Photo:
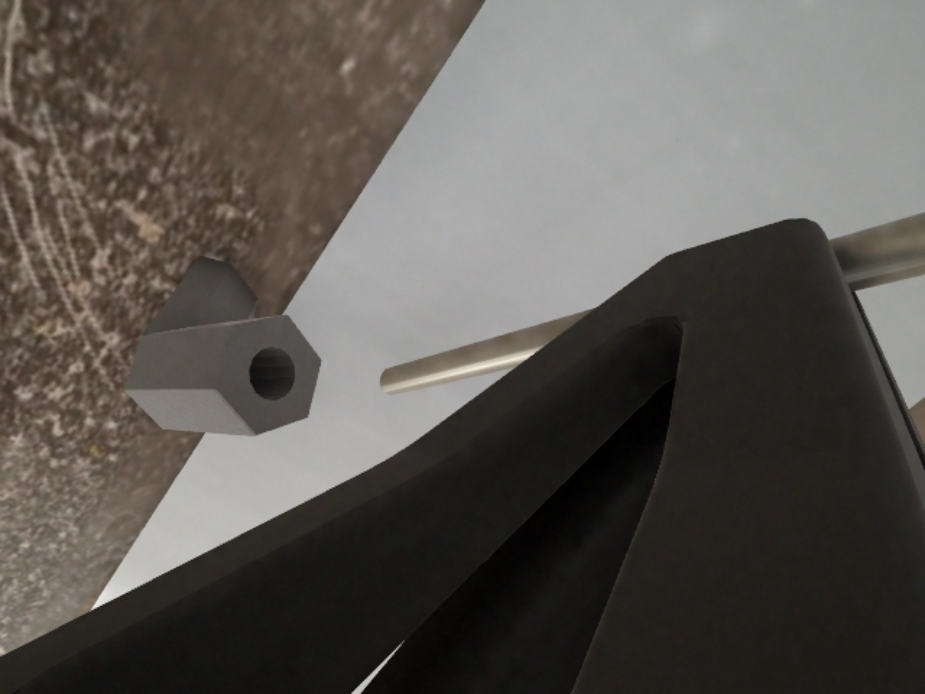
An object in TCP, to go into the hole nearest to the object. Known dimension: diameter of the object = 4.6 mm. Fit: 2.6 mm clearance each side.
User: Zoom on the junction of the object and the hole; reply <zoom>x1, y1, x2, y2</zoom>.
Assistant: <zoom>140, 210, 530, 600</zoom>
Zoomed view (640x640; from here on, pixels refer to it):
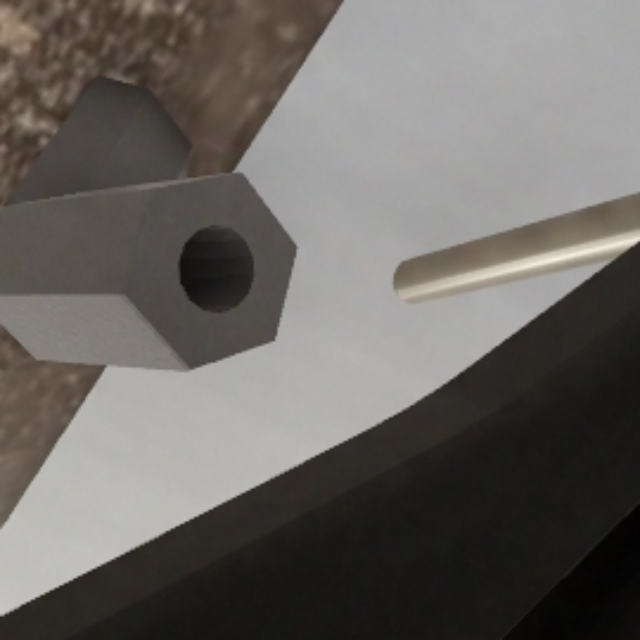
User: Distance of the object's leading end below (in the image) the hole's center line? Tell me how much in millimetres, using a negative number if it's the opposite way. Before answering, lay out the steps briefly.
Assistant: Leading end at (407, 283), hole at (217, 269)
Gap along the axis ≈ 26.6 mm
Pushed straight in, it lands at (245, 285)
Its miss has a component of 16.8 px down in the image
Scale that way ≈ 8.82 px/mm
Offset = 16.8 / 8.82 = 1.9 mm
Answer: 1.9
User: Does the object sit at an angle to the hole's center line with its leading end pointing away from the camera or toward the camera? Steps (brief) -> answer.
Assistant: If it were straight, the object would be seen about 44° from end-on
It's seen about 34° from end-on
Its rear end leans 44 - 34 = 10° toward the camera, so its leading end points away from the camera
Answer: away
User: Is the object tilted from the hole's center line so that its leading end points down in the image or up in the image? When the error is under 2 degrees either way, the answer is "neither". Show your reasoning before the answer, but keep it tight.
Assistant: Leading end at (407, 283)
20 mm back along its center line: (538, 249)
If it were straight, that would be at (570, 281)
The difference has a component of 32.3 px up in the image
At about 11.72 px/mm, that's 32.3 / 11.72 = 2.8 mm
Its rear end leans asin(2.8 / 20) = 8° that way, so its leading end points down in the image
Answer: down
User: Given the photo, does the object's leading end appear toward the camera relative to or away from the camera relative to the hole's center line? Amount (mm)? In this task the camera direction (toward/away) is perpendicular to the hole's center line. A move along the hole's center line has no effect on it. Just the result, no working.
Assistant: away, 3.7 mm
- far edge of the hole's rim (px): (254, 268)
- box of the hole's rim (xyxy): [179, 225, 254, 312]
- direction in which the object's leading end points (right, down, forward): [-0.64, 0.18, 0.75]
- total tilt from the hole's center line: 13 degrees
